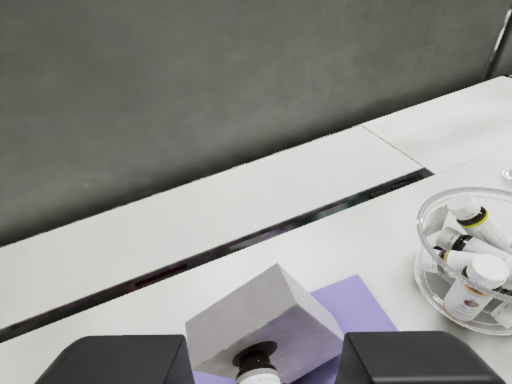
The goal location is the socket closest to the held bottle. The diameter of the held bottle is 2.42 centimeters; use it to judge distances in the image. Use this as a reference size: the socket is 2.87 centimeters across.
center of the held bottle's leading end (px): (253, 359)
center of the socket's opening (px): (255, 354)
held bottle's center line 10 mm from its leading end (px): (256, 377)
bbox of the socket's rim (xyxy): [231, 341, 277, 367]
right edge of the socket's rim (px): (277, 345)
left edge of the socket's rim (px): (231, 364)
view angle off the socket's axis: 71 deg
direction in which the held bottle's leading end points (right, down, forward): [-0.18, -0.52, 0.83]
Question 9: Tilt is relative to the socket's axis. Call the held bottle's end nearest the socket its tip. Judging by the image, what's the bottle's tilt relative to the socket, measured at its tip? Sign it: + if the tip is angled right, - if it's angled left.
8°
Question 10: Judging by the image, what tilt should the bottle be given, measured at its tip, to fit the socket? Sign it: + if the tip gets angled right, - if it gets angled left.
-8°
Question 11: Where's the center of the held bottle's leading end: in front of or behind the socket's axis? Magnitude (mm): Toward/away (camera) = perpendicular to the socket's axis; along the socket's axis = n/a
0 mm
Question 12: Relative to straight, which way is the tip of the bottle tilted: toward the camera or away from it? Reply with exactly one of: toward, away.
away
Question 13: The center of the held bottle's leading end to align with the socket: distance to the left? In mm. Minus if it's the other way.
-2
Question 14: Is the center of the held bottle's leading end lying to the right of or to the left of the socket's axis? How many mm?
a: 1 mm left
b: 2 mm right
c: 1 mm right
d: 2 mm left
d
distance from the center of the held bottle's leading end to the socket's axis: 2 mm
